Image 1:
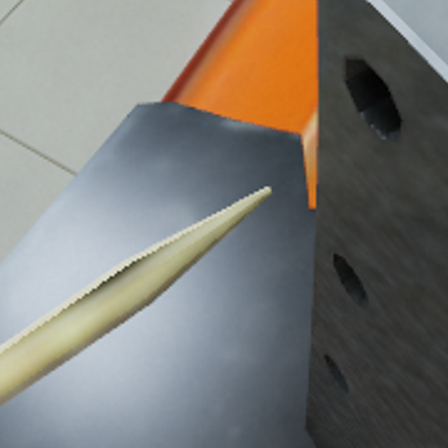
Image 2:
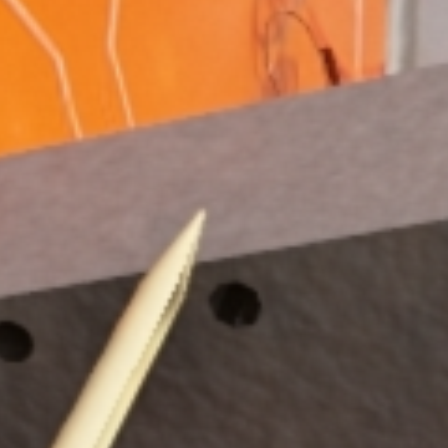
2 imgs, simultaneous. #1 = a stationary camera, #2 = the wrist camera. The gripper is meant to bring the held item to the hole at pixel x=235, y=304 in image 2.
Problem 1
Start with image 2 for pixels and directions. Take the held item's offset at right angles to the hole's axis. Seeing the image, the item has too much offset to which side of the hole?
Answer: The left

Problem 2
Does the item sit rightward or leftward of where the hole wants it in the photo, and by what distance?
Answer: Leftward, 8 mm

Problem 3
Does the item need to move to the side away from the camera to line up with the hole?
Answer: Yes

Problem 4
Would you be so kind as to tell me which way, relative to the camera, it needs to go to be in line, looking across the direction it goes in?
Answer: Away from the camera

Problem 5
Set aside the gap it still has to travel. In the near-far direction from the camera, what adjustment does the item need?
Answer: Move it farther from the camera.

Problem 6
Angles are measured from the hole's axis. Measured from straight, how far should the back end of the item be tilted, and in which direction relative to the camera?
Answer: 5°, toward the camera

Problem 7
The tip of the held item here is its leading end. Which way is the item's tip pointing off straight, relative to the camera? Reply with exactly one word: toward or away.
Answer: toward
